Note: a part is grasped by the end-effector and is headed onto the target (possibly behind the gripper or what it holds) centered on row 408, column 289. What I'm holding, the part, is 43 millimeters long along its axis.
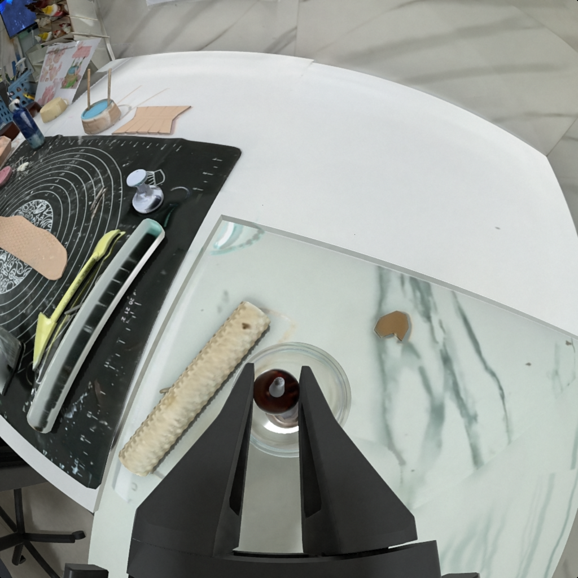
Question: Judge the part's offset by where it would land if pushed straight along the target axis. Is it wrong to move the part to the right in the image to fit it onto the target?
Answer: No
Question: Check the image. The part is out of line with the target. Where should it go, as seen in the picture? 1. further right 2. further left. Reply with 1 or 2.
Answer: 1
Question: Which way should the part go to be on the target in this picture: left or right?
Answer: right
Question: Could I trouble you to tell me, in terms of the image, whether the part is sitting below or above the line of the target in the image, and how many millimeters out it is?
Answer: Above, 7.3 mm
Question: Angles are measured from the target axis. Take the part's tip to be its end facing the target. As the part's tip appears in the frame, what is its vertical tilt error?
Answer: Tip tilted down
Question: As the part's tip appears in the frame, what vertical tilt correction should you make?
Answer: Tip tilted up
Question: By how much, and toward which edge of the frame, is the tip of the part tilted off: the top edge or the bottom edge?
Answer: 4.8° toward the bottom edge
